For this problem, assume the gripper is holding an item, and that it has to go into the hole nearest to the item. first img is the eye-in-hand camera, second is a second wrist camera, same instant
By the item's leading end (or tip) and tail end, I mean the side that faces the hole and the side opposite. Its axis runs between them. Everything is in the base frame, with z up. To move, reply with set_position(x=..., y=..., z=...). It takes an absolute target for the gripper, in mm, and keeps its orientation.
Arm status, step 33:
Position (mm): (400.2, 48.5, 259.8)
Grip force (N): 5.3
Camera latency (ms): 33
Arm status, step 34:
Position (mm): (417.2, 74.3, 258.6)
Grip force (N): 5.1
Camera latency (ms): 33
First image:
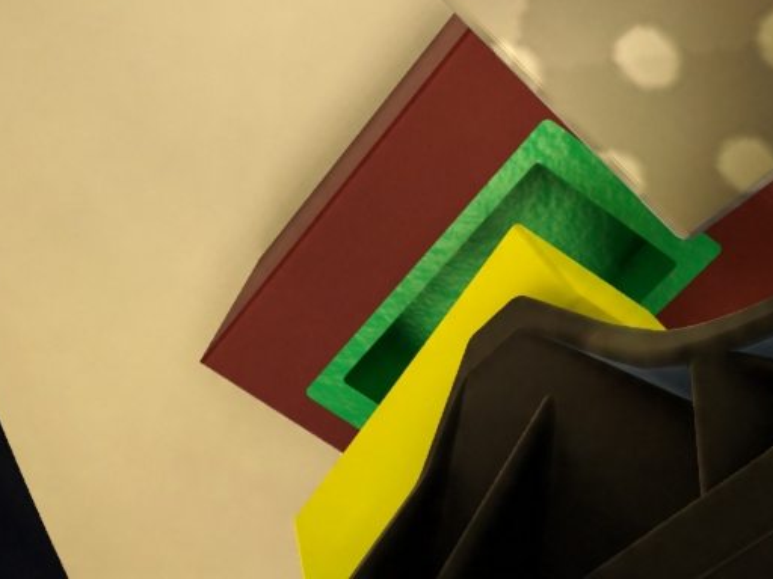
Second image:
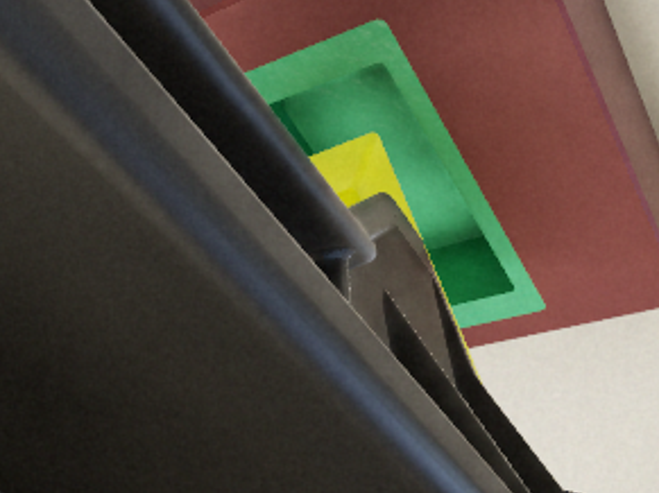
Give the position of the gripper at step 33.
(400.2, 48.5, 259.8)

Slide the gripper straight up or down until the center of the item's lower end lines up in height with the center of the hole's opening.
set_position(x=417.2, y=74.3, z=234.2)
